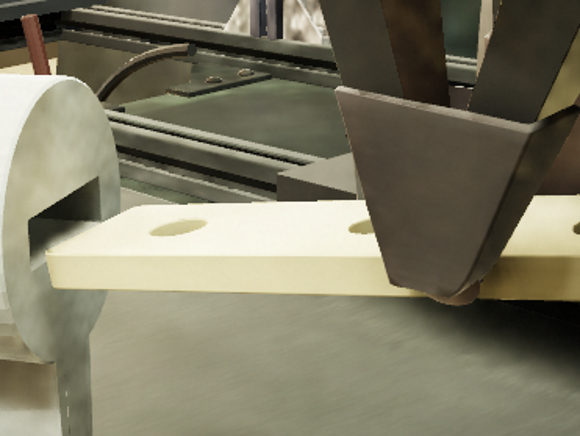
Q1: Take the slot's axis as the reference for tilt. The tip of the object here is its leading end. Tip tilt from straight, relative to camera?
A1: 15° away from the camera.
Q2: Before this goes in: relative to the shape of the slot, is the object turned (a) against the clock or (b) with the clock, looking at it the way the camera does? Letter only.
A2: a
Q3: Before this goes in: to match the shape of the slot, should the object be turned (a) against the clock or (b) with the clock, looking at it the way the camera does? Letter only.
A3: b
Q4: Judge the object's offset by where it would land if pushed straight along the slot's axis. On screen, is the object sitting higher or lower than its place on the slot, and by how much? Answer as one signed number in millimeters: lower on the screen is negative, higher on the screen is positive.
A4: -4.0 mm
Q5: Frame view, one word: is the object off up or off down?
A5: down
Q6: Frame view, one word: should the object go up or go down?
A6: up
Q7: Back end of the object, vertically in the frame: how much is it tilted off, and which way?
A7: 4°, up
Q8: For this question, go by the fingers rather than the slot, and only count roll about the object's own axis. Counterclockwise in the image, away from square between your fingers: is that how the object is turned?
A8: Yes
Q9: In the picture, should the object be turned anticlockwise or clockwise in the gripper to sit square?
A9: clockwise
